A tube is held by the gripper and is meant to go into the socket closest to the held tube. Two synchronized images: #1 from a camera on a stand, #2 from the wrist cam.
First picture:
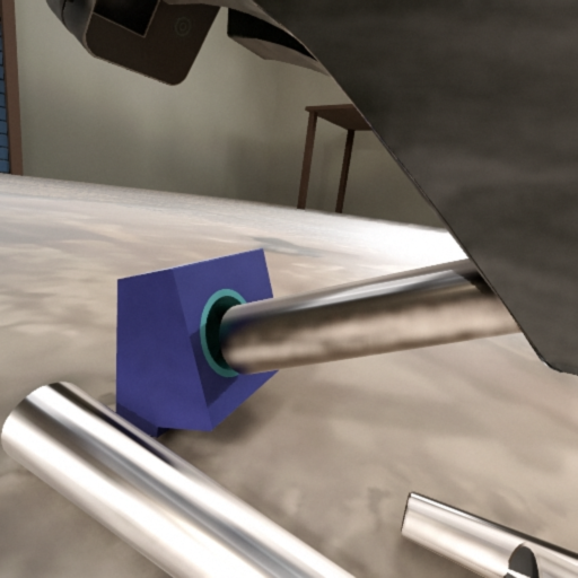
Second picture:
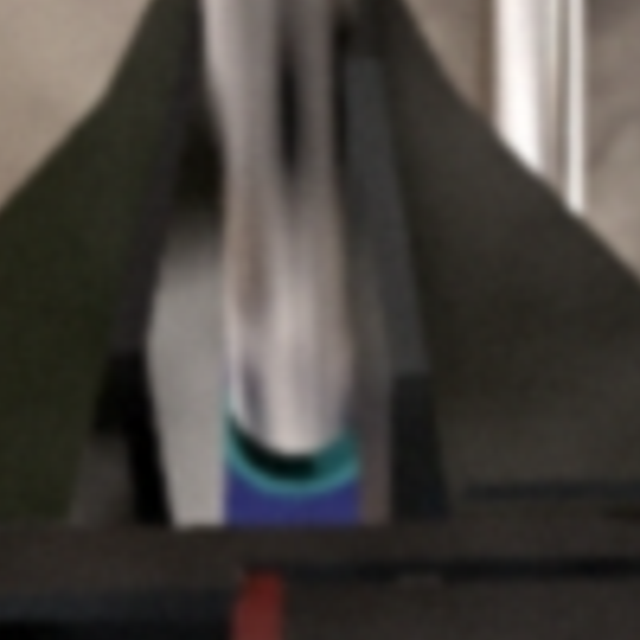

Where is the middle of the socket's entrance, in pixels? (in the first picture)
(230, 332)
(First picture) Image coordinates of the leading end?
(243, 339)
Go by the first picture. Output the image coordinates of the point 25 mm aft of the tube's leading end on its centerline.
(314, 326)
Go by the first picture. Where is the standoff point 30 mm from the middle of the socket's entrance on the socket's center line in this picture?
(320, 325)
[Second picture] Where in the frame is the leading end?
(296, 391)
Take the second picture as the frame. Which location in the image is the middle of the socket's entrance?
(300, 417)
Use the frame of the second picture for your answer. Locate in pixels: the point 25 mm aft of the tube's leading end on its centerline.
(292, 320)
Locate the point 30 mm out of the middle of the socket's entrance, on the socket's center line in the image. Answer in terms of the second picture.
(280, 315)
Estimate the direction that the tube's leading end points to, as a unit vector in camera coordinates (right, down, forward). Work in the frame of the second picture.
[0.04, 0.49, 0.87]
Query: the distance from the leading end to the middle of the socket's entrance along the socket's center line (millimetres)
4
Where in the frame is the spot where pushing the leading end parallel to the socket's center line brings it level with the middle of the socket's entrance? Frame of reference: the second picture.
(298, 403)
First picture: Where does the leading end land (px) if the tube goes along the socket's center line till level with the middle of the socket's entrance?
(232, 340)
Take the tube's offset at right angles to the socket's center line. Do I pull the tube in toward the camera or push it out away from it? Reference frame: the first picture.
Pull it in toward the camera, 1 mm.
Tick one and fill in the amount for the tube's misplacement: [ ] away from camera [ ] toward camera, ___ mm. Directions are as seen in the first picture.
Away from camera, 1 mm
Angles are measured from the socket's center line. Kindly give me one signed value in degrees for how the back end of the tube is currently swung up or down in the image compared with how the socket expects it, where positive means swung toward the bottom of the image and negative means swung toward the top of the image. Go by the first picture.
-5°
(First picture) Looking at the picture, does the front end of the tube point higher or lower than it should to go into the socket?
lower
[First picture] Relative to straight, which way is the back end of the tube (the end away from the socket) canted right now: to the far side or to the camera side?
Camera side
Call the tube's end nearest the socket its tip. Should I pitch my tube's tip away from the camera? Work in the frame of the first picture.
No.
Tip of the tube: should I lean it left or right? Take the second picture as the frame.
Right.
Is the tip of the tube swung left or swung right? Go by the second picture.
It's swung left.
